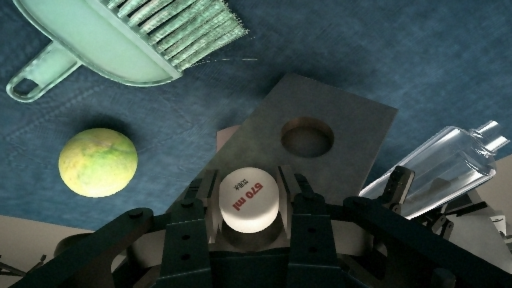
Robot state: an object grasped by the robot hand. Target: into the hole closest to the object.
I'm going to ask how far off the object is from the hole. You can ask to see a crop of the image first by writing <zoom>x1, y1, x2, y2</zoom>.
<zoom>180, 160, 300, 280</zoom>
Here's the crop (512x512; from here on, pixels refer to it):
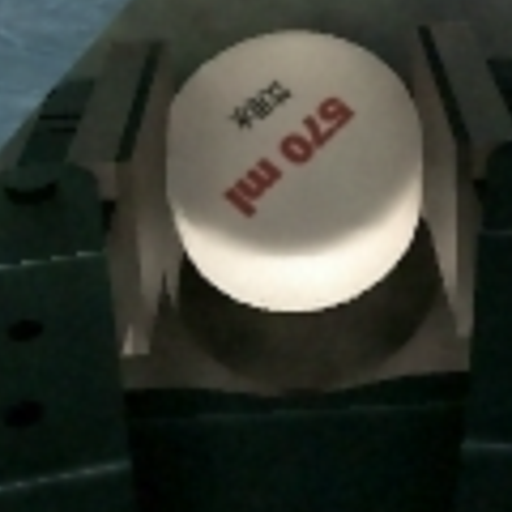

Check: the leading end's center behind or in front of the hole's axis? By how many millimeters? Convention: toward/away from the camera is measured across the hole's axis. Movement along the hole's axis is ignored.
6 mm behind

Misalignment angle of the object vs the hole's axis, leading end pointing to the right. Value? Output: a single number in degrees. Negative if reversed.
0.0

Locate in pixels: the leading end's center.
(298, 197)

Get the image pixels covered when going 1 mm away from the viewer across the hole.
7.2

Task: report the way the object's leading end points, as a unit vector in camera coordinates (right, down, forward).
[0.05, 0.61, 0.79]

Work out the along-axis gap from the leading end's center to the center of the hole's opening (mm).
3

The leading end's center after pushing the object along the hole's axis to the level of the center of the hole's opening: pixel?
(299, 206)

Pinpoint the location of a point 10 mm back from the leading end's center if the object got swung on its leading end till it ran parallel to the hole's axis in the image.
(292, 162)
